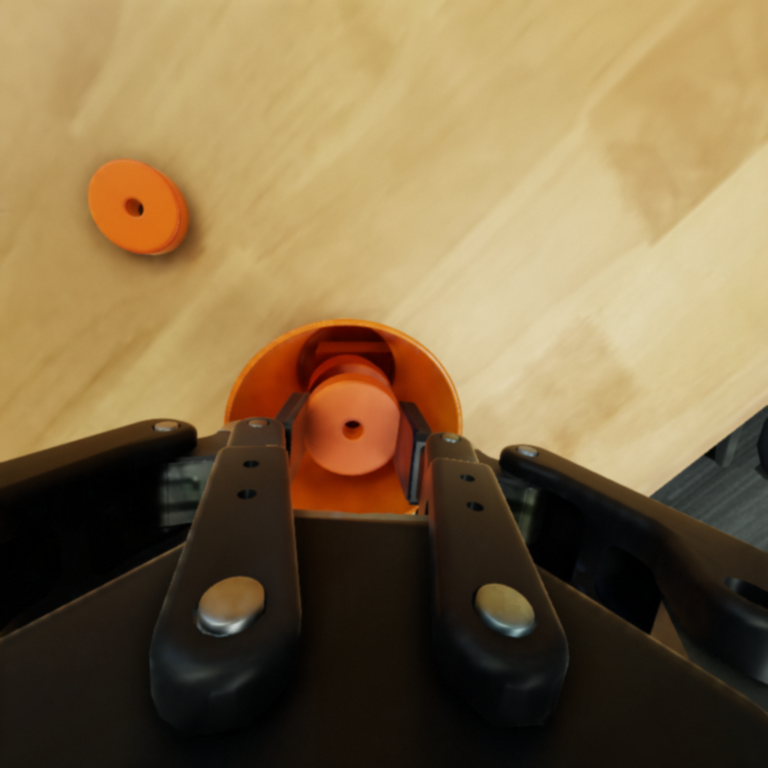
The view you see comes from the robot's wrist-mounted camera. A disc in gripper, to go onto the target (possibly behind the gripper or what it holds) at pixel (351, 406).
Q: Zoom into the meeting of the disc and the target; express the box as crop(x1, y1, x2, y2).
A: crop(260, 330, 410, 480)
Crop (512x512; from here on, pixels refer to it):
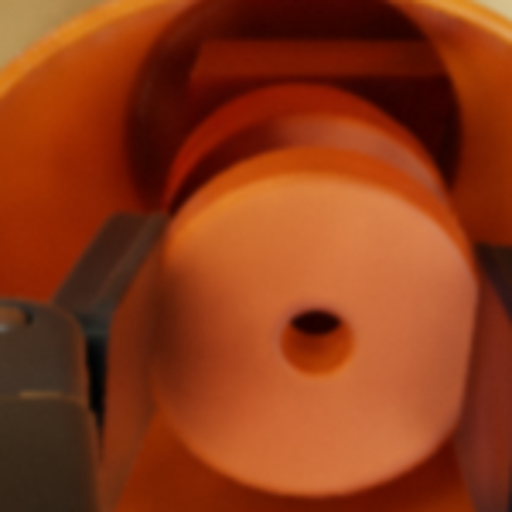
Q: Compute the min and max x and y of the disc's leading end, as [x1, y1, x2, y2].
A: [149, 145, 478, 451]
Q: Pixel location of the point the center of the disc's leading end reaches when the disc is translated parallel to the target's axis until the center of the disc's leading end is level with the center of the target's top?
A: [313, 261]
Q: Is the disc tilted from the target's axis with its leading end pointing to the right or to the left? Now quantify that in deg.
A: Right, 1°
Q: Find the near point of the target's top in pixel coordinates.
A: [303, 112]
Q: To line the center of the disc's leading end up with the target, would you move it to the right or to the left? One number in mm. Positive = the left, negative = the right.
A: 0.3
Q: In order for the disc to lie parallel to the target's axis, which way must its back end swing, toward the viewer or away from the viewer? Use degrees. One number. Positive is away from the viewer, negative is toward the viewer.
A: 1
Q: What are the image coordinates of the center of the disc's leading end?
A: [316, 304]
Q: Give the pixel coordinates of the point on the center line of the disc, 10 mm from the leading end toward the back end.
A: [316, 343]
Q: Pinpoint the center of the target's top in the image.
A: [311, 260]
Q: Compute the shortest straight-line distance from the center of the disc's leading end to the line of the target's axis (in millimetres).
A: 0.3 mm
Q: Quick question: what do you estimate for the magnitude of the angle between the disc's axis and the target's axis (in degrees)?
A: 2°
